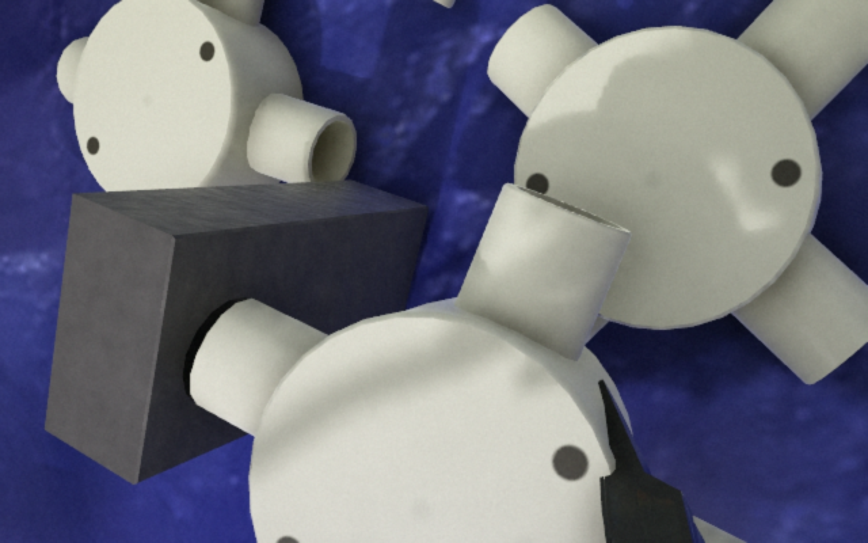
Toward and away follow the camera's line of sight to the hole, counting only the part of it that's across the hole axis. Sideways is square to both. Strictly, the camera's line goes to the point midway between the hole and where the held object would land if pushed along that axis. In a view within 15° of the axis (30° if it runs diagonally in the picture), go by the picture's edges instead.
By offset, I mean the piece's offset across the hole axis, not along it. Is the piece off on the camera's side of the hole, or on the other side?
the camera's side

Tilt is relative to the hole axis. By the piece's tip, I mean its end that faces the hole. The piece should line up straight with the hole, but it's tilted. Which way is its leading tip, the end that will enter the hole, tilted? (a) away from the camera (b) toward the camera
b
